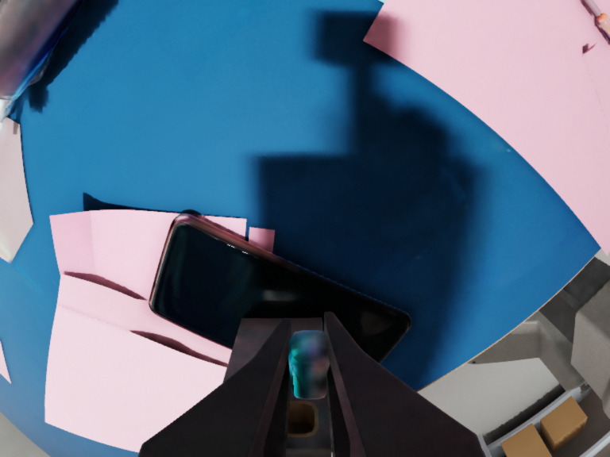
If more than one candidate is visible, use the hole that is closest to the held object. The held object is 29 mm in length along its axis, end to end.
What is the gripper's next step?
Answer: Tilt the held object's rear end 4.4° farther from the camera, pivoting on its leading end. Shift the held object 6 mm left and 5 mm closer to the camera. Then guide it straight in.
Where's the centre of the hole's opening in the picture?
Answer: (296, 418)
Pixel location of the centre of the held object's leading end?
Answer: (310, 387)
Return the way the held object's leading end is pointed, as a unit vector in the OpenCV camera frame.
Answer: [0.02, 0.92, 0.40]
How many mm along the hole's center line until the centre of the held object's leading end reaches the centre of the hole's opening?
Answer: 15 mm
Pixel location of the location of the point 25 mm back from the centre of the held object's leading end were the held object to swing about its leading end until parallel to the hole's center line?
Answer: (308, 343)
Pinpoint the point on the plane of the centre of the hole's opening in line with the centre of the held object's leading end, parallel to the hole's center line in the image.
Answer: (310, 408)
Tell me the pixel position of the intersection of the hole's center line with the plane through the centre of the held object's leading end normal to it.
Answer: (294, 397)
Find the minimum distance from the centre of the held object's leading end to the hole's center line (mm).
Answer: 8 mm
